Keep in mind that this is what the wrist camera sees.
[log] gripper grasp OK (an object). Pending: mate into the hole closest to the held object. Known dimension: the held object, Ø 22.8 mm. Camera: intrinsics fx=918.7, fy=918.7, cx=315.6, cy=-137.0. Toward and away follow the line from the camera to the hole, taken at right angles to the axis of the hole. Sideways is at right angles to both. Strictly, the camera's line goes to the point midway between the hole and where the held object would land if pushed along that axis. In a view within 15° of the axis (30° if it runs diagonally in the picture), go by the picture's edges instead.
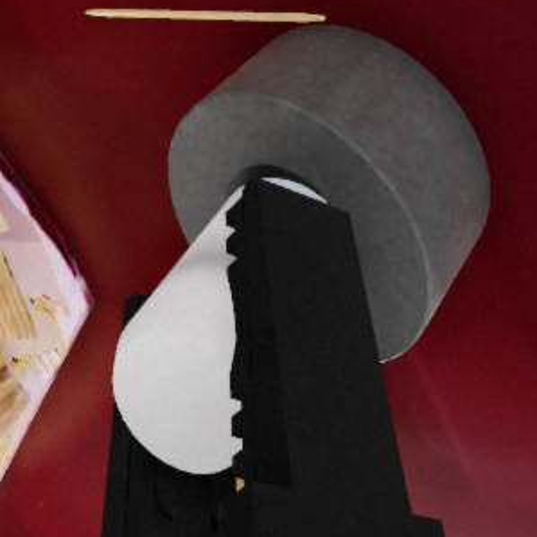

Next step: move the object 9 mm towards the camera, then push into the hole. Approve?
No. That move goes the wrong way. Tilt the object's tail end 4° left and 12° away from the camera, pivoting on its leading end. Shift the object 9 mm away from the camera. Then guide it straight in.

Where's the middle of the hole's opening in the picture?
[287, 233]

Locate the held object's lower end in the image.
[285, 247]

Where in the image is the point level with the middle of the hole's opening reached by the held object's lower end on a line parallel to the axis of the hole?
[316, 210]
